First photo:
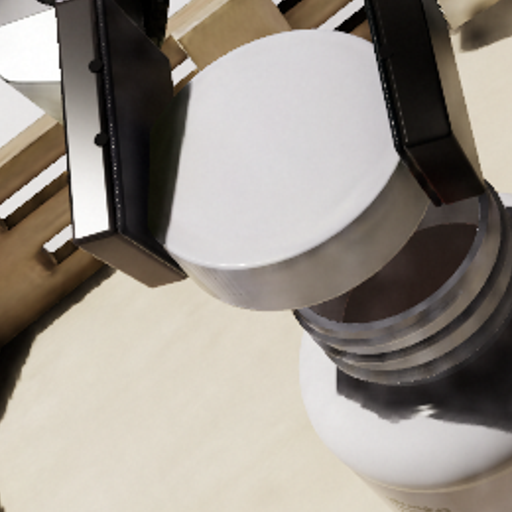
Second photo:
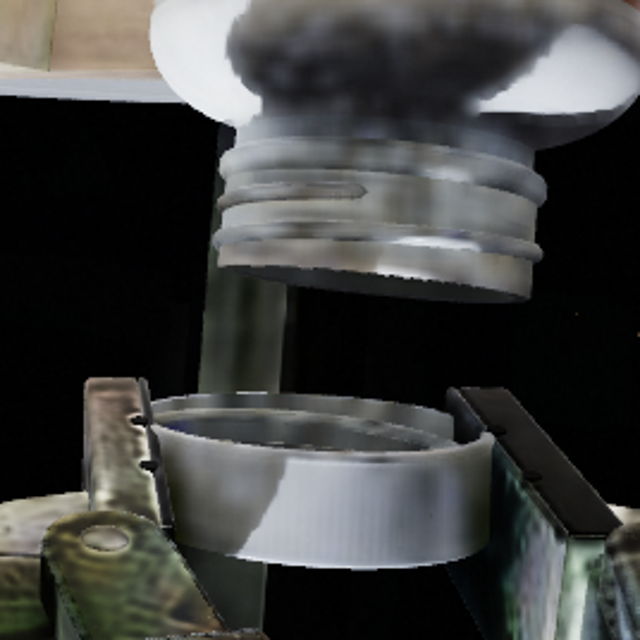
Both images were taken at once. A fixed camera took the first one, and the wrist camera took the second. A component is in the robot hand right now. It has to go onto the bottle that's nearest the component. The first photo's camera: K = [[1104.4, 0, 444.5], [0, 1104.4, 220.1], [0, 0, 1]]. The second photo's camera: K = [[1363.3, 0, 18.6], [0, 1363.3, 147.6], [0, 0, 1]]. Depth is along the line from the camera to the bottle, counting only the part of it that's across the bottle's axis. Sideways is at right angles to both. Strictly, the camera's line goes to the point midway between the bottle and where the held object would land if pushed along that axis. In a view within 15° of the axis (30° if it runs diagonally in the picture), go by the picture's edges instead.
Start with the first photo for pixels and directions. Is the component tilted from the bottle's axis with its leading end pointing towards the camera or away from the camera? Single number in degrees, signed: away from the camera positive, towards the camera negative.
8
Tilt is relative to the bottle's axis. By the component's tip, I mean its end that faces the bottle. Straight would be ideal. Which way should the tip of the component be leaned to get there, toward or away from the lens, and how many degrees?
Toward the lens, 8°
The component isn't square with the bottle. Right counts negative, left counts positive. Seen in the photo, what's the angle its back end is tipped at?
-2°
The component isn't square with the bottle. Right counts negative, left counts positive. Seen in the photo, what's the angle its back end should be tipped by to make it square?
2°
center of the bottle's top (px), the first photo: (383, 235)
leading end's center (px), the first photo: (302, 187)
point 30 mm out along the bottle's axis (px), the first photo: (288, 102)
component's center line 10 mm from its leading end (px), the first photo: (274, 146)
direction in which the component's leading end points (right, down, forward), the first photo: [0.28, 0.54, 0.80]
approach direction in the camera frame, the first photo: [0.38, 0.60, 0.70]
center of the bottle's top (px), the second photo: (369, 284)
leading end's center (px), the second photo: (308, 419)
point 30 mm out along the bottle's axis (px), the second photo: (347, 552)
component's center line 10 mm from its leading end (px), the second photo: (307, 507)
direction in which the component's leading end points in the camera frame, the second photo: [0.02, -1.00, 0.03]
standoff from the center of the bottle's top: 16.0 mm
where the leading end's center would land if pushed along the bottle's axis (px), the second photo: (321, 279)
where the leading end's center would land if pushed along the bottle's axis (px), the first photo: (352, 253)
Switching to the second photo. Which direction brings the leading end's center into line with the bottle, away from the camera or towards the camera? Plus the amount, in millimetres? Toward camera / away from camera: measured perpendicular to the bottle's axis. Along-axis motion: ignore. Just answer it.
0.0 mm
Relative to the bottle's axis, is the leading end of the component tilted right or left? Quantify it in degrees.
4° left
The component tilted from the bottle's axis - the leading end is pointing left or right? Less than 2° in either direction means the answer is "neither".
left
